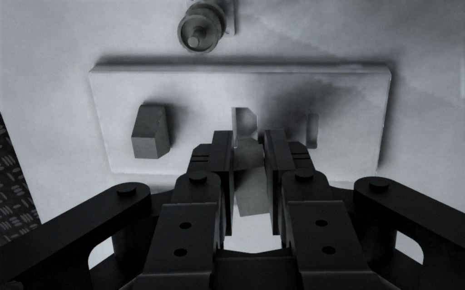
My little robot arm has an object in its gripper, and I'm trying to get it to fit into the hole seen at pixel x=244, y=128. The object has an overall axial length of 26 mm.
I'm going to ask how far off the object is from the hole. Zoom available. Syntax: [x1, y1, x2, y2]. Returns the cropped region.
[170, 80, 320, 230]
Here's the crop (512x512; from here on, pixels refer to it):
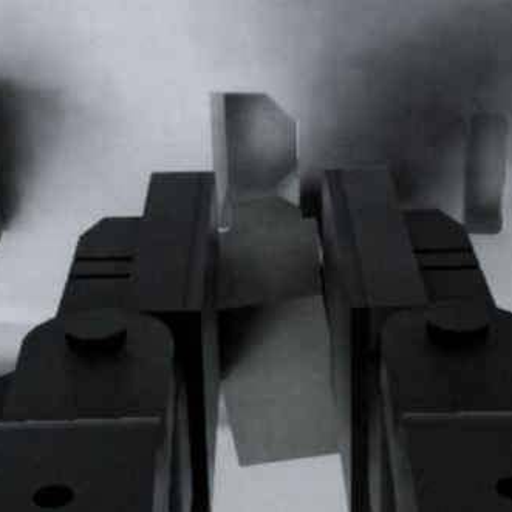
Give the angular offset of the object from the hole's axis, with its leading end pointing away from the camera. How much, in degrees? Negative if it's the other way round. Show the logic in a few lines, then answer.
If it were straight, the object would be seen about 34° from end-on
It's seen about 32° from end-on
Its rear end leans 34 - 32 = 2° nearer to the camera, so its leading end points further from the camera
Answer: 2
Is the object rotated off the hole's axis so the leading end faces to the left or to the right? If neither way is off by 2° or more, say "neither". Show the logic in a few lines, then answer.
Leading end at (274, 256)
20 mm back along its center line: (278, 352)
If it were straight, that would be at (258, 355)
The difference has a component of 19.0 px to the right
At about 9.09 px/mm, that's 19.0 / 9.09 = 2.1 mm
Its rear end leans asin(2.1 / 20) = 6° that way, so its leading end points to the left
Answer: left
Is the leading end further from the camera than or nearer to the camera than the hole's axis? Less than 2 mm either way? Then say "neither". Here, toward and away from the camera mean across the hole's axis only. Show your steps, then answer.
Leading end at (274, 256), hole at (255, 163)
Gap along the axis ≈ 3.1 mm
Pushed straight in, it lands at (276, 242)
Its miss has a component of 74.1 px further from the camera
Scale that way ≈ 7.0 px/mm
Offset = 74.1 / 7.0 = 10.6 mm
Answer: further
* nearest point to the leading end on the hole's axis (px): (253, 176)
